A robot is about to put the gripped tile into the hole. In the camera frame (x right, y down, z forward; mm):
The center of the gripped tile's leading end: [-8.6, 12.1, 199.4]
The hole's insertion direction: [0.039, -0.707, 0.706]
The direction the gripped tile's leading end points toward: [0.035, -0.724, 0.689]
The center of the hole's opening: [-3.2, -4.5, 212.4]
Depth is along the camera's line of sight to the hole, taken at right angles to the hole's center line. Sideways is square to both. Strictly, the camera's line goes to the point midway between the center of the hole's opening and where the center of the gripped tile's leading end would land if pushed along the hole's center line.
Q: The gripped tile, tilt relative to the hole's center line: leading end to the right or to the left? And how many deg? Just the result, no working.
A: 0°

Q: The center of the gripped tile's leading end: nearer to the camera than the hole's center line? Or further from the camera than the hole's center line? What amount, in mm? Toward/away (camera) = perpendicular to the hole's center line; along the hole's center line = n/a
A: 2.8 mm further

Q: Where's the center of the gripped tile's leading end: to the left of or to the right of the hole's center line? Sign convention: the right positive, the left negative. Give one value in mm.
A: -4.4

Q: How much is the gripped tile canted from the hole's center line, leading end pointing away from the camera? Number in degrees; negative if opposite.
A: -1
